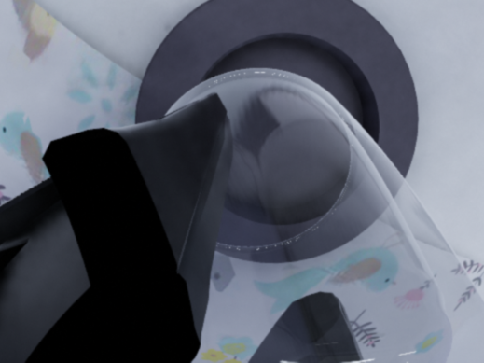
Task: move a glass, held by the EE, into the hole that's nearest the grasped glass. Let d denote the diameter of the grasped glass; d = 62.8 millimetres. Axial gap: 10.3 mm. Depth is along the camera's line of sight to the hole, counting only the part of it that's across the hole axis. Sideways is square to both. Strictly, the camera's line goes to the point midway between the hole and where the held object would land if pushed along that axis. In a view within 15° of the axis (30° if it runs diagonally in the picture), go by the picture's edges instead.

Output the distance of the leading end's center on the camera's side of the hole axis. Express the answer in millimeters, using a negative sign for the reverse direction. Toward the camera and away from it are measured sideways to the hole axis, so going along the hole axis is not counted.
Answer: -3.7

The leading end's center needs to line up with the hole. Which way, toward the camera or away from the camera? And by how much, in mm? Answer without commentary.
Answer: 3.7 mm toward

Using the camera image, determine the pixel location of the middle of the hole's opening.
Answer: (288, 134)

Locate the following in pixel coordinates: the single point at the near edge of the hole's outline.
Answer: (243, 41)

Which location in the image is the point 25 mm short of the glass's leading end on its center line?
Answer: (272, 229)

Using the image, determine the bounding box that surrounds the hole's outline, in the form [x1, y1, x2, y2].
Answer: [186, 32, 379, 224]

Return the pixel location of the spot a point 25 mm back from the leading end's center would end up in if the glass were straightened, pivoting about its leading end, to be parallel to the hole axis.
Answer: (266, 211)

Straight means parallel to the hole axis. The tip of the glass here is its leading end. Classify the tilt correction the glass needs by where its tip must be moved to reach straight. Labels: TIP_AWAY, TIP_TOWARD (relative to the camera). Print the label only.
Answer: TIP_AWAY

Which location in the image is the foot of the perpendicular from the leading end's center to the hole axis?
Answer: (294, 142)

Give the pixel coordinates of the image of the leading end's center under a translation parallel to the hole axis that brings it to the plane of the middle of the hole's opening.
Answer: (254, 163)

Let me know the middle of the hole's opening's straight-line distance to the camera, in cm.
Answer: 9.7 cm

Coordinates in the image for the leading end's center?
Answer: (257, 174)

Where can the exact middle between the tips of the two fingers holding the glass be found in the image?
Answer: (234, 248)
